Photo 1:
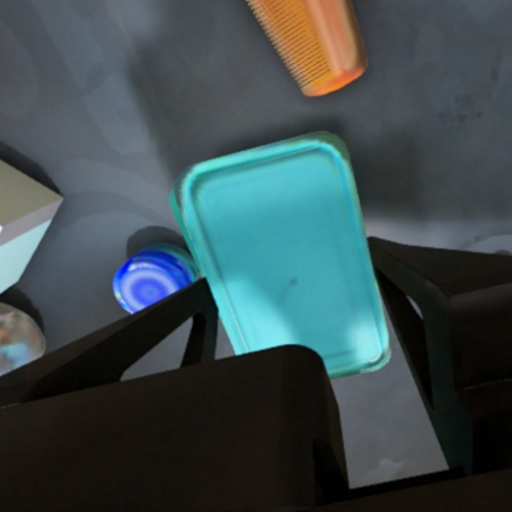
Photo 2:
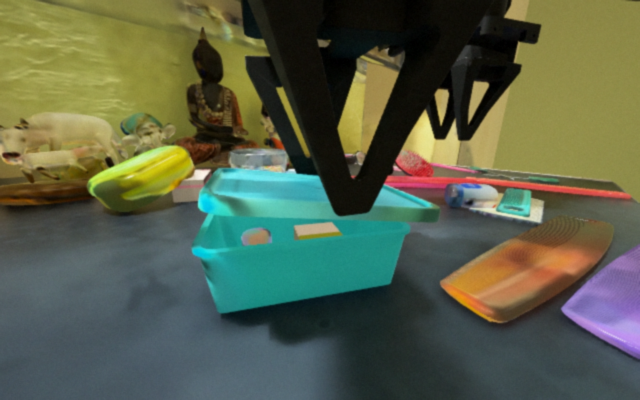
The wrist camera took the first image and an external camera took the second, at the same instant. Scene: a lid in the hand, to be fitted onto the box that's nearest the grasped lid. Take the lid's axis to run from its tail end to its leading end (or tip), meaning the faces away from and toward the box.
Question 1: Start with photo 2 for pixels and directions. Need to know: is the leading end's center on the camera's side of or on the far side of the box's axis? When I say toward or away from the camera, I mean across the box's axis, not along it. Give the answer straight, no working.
camera's side

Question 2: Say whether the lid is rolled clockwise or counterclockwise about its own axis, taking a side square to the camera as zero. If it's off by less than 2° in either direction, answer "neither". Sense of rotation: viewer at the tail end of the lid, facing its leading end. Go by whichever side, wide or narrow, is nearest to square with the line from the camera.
counterclockwise

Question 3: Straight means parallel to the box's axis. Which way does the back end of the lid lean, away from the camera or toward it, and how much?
Away from the camera, 2 degrees.

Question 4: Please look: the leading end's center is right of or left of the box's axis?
right

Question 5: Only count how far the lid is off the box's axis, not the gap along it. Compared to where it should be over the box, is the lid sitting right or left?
right

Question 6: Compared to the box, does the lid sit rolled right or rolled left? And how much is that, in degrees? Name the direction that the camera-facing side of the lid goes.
right, 1°

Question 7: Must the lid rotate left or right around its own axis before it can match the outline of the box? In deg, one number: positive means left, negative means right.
1

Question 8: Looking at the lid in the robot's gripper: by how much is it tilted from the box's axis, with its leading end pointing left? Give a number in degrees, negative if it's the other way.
7

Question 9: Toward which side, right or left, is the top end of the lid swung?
right
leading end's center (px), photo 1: (292, 274)
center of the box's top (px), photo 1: (275, 275)
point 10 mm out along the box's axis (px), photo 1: (273, 287)
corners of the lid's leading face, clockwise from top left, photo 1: (169, 170), (342, 124), (392, 358), (254, 389)
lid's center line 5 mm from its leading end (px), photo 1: (291, 279)
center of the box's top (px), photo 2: (302, 216)
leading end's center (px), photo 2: (319, 197)
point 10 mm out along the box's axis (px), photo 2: (302, 199)
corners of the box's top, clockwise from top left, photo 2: (211, 205), (362, 196), (420, 230), (184, 256)
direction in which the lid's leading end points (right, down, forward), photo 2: [-0.14, 0.96, 0.24]
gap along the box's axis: 14.1 mm
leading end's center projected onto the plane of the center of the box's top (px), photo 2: (318, 221)
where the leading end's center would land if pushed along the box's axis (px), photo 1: (293, 258)
